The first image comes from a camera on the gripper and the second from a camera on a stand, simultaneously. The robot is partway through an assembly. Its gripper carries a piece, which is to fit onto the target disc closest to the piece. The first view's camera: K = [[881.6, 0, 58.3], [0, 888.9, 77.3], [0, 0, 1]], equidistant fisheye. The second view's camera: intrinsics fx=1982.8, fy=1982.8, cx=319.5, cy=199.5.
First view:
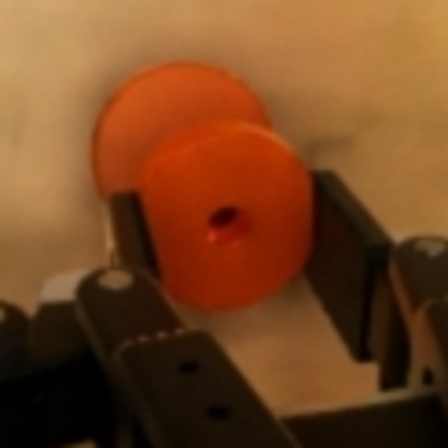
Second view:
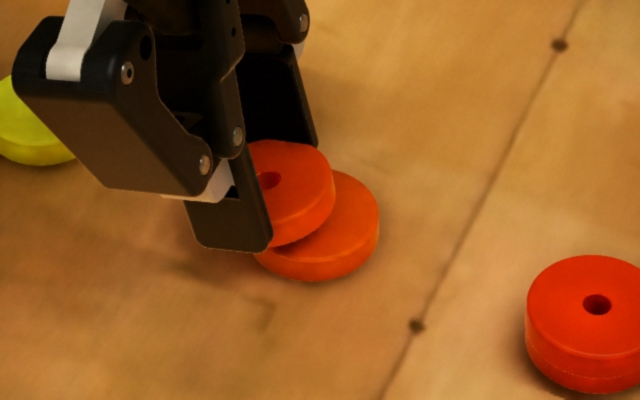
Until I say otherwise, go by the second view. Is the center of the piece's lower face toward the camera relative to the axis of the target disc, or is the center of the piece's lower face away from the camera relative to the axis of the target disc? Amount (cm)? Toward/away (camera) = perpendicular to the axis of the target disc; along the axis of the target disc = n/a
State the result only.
toward, 0.13 cm

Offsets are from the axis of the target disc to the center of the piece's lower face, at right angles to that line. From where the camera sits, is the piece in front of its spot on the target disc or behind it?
in front

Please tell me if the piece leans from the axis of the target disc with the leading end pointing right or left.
right

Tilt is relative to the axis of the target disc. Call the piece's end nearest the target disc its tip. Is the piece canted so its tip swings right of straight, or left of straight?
Right

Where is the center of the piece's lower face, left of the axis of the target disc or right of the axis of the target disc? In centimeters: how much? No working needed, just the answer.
left, 1.12 cm

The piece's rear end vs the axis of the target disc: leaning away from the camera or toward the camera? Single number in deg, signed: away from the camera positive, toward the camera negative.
3
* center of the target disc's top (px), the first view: [186, 157]
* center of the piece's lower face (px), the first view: [219, 209]
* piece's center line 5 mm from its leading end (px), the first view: [224, 218]
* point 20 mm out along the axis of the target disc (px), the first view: [202, 173]
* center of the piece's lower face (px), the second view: [272, 204]
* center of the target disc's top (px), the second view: [312, 212]
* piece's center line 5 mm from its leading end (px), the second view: [269, 191]
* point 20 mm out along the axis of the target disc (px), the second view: [311, 161]
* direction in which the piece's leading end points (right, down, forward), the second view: [0.15, 0.73, 0.67]
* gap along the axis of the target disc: 0.50 cm
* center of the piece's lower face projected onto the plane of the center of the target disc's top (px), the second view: [272, 216]
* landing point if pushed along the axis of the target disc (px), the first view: [214, 204]
